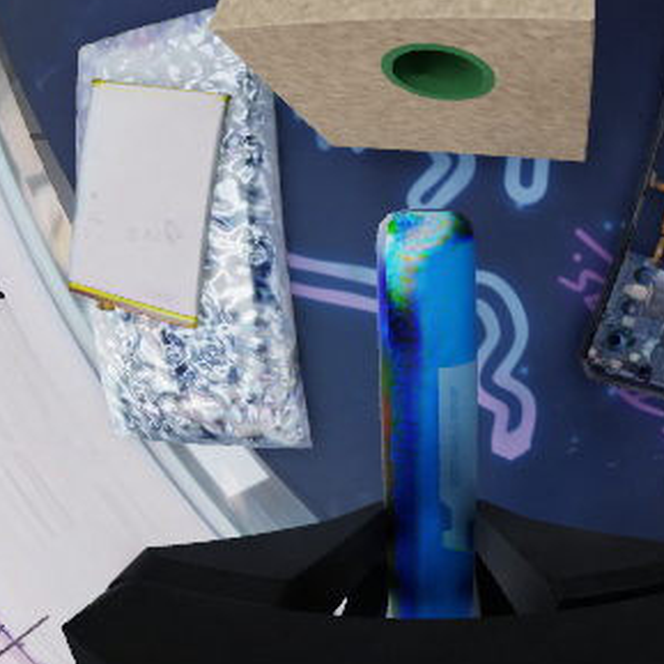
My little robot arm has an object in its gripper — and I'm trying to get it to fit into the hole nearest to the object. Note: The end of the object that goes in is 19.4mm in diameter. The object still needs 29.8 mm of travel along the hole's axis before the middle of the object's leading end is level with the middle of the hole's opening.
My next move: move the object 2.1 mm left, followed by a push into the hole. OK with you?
Not yet. Tilt the object's rear end 10° left and 11° towards the camera, pivoting on its leading end. Then make that move, and push it straight in.
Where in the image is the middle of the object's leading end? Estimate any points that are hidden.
[425, 209]
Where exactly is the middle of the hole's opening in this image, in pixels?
[437, 74]
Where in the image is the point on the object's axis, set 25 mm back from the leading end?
[427, 335]
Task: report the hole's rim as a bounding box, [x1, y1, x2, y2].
[392, 49, 484, 95]
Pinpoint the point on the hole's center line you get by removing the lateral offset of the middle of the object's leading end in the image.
[414, 207]
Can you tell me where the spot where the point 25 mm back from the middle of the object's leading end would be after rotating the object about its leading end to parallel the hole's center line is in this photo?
[404, 336]
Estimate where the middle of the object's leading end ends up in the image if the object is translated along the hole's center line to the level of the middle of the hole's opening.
[447, 75]
